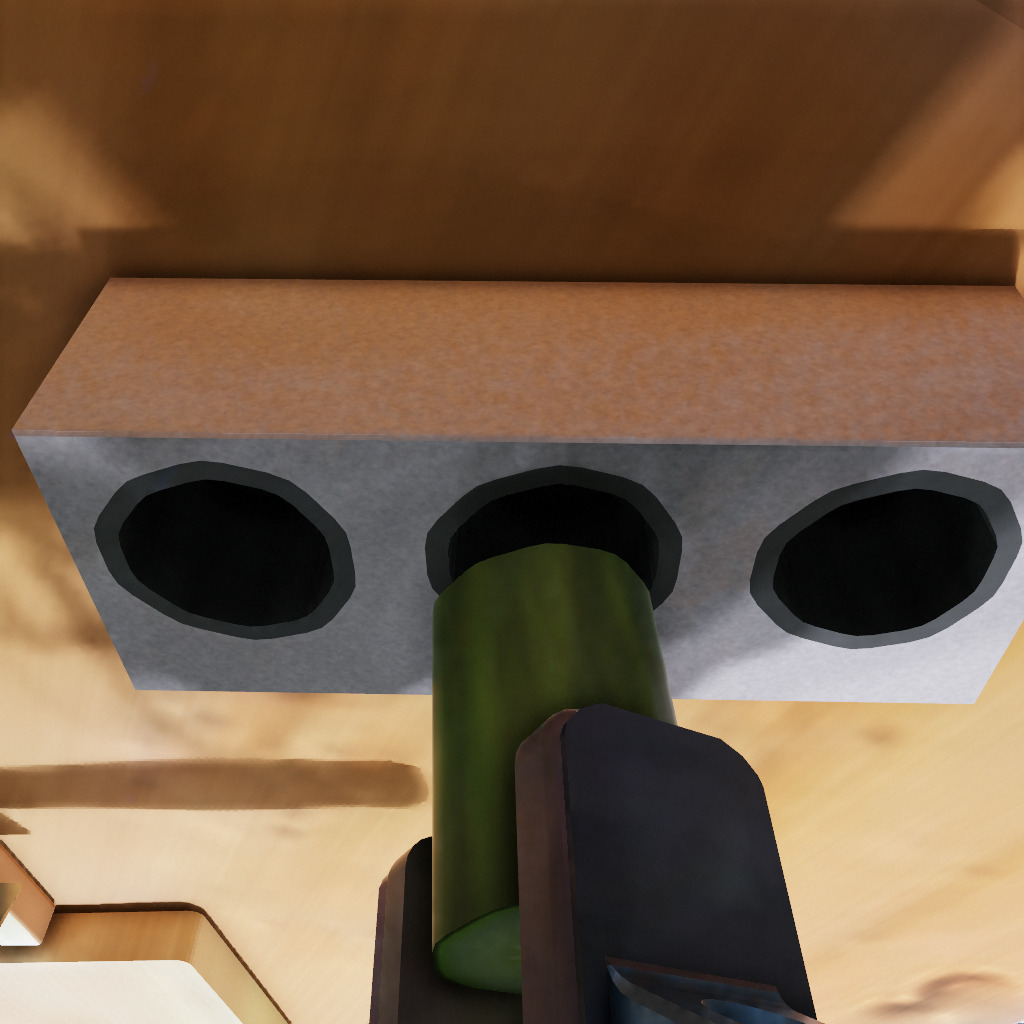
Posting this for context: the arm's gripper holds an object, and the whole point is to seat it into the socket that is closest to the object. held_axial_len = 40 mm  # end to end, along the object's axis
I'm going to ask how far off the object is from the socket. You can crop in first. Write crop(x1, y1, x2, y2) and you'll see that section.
crop(330, 420, 710, 800)
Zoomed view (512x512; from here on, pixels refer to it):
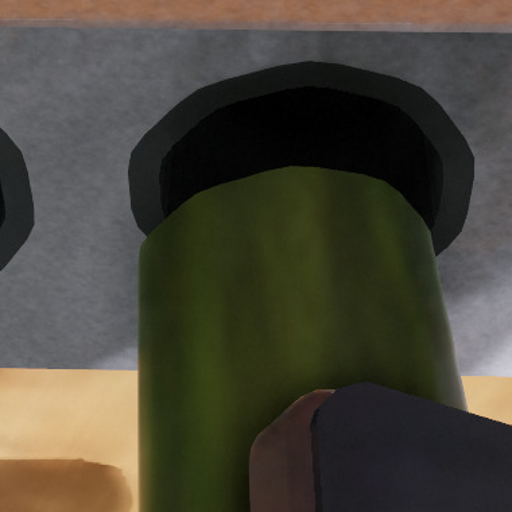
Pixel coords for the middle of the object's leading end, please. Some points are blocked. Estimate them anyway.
[287, 267]
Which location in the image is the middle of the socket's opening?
[303, 193]
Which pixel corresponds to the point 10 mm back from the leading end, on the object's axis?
[297, 358]
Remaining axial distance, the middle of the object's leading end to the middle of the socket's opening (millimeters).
9.4 mm
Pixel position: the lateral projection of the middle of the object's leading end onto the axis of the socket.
[304, 268]
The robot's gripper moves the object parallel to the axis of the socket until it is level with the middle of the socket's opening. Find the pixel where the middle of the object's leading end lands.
[287, 193]
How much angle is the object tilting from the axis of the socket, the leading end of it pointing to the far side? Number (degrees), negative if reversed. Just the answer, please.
-1.3
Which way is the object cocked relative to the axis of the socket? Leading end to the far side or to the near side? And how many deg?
1.3 degrees to the near side
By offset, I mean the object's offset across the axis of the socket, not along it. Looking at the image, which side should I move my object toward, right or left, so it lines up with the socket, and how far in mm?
Right, 1.6 mm
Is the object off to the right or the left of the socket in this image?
The left
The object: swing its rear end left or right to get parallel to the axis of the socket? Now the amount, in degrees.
4.6 degrees left
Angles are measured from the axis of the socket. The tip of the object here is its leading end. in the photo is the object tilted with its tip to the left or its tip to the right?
left
